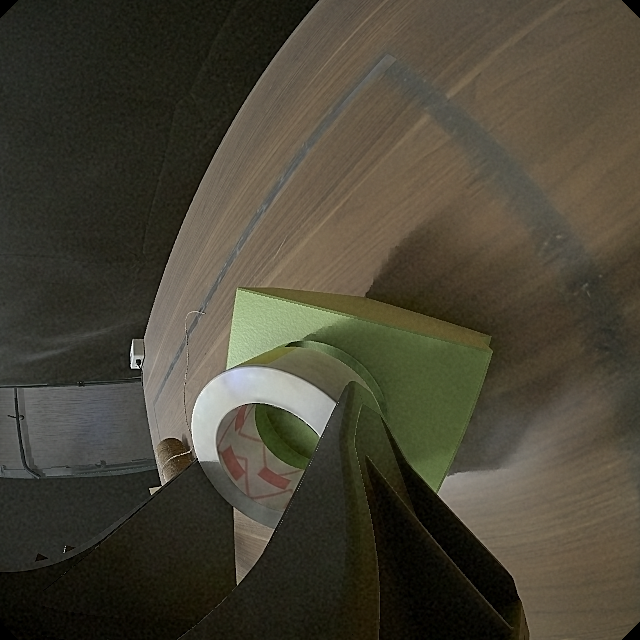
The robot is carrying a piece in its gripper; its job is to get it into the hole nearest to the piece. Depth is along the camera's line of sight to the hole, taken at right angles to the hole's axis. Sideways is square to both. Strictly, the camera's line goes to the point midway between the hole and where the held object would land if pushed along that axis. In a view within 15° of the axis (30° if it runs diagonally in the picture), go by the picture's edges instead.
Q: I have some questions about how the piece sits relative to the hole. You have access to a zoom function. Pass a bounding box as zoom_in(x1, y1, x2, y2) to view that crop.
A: zoom_in(200, 300, 470, 570)
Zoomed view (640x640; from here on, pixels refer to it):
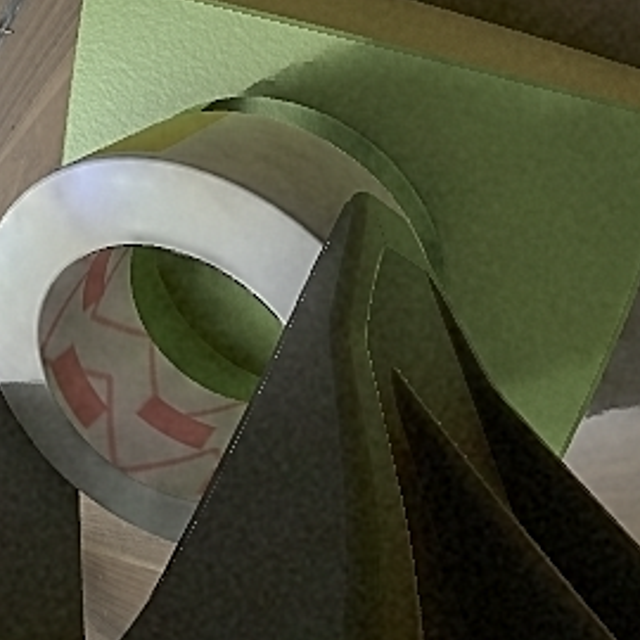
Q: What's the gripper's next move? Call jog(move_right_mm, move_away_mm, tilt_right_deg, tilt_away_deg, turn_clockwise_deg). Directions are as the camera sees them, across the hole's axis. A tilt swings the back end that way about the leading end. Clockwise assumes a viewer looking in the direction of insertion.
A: jog(-0.2, 0.2, -3, 0, 0)
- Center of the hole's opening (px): (261, 278)
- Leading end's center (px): (239, 300)
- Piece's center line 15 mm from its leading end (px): (204, 342)
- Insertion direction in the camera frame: [0.35, -0.09, 0.93]
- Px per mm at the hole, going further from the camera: 4.6
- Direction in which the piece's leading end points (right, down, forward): [0.31, -0.12, 0.94]
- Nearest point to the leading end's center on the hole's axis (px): (238, 300)
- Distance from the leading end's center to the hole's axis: 0.2 mm
